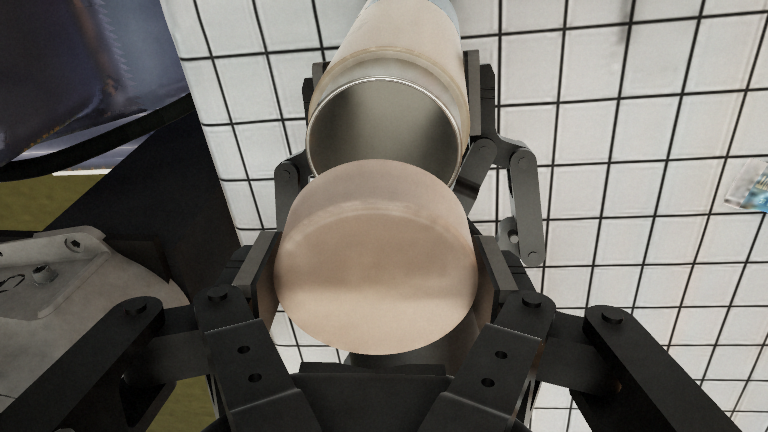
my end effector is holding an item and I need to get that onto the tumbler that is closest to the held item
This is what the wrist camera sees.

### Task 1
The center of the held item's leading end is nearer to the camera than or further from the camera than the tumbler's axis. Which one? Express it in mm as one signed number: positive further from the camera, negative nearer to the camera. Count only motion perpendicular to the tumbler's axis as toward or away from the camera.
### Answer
+23
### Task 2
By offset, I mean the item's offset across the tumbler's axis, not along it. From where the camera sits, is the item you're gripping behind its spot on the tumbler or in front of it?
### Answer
Behind
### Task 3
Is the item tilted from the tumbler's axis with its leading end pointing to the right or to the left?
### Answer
left
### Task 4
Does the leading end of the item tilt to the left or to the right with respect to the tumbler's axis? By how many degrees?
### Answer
5.0 degrees left
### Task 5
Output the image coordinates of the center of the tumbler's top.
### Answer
[382, 153]
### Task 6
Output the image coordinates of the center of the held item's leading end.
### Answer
[377, 238]
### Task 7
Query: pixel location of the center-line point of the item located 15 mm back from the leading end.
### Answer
[376, 266]
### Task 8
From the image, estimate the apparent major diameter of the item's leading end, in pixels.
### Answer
182
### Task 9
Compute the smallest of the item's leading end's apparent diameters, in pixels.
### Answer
145
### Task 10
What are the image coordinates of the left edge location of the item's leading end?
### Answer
[286, 226]
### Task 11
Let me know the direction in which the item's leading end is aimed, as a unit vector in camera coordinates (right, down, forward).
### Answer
[0.01, -0.57, 0.82]
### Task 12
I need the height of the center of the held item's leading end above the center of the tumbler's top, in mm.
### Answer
19
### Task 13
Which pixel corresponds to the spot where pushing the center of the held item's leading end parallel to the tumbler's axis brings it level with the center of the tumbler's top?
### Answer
[382, 209]
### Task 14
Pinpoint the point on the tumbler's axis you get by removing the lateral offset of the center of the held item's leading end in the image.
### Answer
[377, 180]
